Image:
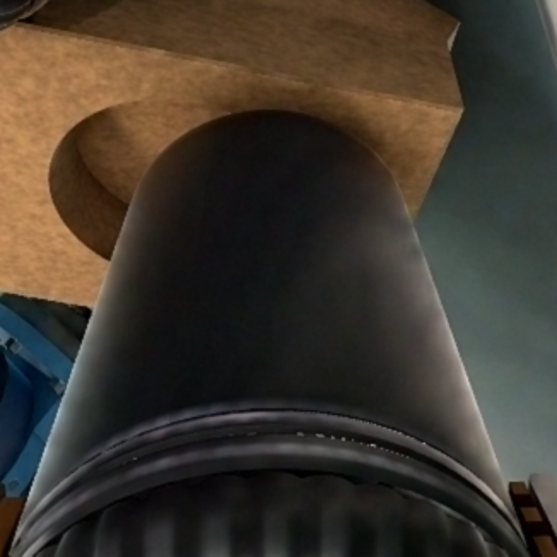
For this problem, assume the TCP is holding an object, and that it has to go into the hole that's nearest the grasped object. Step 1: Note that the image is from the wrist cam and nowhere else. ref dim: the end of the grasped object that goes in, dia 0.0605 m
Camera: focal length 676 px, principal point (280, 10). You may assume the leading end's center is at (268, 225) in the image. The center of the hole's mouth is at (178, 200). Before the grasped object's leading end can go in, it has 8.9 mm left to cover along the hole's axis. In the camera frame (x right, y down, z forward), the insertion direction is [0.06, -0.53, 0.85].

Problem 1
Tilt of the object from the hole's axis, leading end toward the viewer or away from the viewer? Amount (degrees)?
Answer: away, 14°

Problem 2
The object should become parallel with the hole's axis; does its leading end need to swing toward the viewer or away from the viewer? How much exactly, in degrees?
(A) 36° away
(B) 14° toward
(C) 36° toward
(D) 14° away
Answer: B

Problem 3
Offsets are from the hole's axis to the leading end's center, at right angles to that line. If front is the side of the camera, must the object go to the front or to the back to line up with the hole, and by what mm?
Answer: To the back, 7 mm.

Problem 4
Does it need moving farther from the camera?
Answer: Yes.

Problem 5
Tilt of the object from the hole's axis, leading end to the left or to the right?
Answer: left

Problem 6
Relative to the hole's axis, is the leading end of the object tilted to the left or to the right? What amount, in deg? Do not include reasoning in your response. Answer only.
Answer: left, 2°

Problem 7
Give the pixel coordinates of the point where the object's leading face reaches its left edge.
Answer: (136, 207)

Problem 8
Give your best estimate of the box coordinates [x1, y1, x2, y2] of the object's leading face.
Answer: [136, 106, 399, 330]

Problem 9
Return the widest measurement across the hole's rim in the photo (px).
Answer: 263 px

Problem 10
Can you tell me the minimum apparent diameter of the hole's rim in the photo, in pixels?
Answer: 180 px

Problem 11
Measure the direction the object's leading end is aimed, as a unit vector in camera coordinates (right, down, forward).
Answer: [-0.02, -0.31, 0.95]

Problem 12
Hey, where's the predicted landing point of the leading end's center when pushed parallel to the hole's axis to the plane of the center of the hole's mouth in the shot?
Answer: (271, 194)

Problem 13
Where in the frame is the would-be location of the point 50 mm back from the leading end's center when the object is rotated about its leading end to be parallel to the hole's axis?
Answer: (243, 477)
